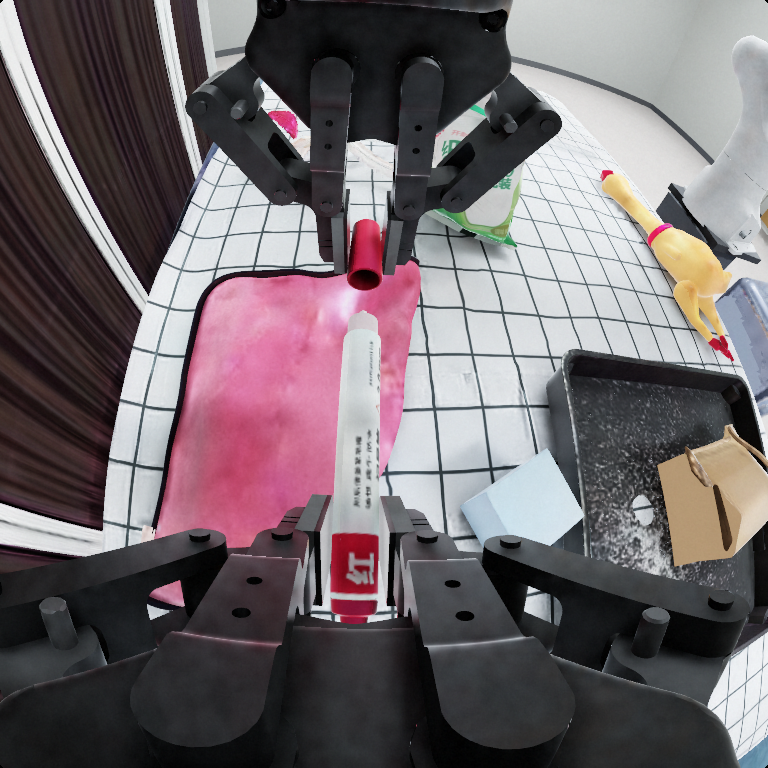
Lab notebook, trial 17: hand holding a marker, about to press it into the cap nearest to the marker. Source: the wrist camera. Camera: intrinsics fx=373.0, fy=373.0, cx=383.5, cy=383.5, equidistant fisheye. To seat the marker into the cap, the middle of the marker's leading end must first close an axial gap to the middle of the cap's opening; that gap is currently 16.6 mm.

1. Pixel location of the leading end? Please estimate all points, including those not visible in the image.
(363, 311)

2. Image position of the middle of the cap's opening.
(364, 280)

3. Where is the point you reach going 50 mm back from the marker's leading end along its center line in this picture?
(359, 416)

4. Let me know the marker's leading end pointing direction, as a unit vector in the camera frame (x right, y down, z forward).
[0.00, -0.87, 0.50]

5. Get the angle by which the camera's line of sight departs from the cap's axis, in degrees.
49 degrees

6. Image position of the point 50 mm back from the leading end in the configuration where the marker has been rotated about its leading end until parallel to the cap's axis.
(360, 421)

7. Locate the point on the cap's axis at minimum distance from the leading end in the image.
(363, 308)

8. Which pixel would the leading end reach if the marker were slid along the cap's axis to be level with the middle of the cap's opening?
(364, 282)

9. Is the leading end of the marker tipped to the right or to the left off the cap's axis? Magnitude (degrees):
right, 1 degree

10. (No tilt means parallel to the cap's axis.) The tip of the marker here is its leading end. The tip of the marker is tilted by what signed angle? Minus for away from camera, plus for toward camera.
-4°

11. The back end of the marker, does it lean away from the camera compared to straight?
No

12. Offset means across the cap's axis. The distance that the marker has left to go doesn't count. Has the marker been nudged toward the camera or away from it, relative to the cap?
Away from it

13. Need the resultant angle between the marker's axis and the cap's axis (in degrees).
5 degrees
